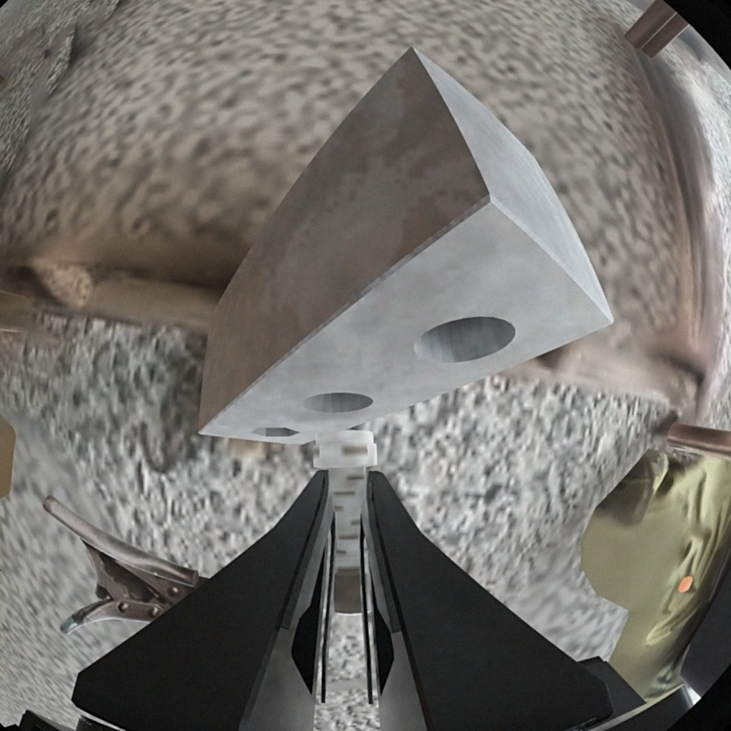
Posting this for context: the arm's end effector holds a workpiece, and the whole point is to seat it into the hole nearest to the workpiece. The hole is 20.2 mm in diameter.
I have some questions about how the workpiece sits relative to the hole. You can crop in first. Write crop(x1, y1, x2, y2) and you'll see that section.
crop(160, 310, 530, 680)
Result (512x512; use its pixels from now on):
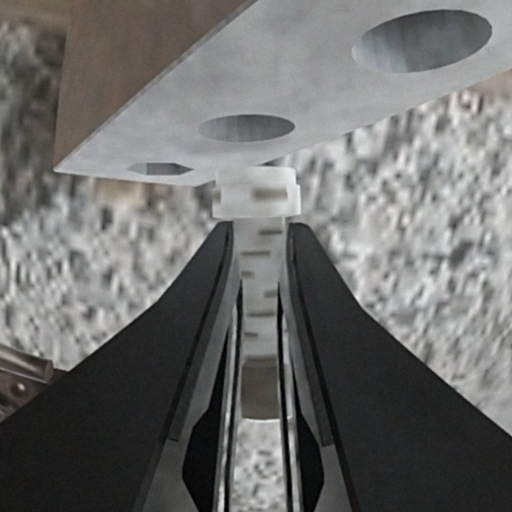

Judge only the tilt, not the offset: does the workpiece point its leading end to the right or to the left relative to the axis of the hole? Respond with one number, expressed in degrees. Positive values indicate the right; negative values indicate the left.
0

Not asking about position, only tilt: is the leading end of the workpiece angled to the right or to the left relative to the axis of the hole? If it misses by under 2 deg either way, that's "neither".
neither

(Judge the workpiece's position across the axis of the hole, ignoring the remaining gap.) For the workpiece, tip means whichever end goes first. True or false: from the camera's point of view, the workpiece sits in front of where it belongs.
False

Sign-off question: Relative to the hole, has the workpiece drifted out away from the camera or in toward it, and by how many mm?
Out away from the camera, 7 mm

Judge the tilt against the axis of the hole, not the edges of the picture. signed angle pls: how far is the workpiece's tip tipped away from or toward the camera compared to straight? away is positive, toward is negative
-4°
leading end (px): (255, 169)
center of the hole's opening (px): (245, 129)
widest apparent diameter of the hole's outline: 99 px
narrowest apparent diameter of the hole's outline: 28 px
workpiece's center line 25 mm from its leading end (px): (259, 285)
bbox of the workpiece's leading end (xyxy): [215, 164, 294, 174]
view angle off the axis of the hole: 74 deg
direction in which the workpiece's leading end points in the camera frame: [-0.05, -0.95, 0.31]
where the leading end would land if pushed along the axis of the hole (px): (253, 137)
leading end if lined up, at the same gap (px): (247, 163)
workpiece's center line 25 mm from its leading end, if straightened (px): (260, 286)
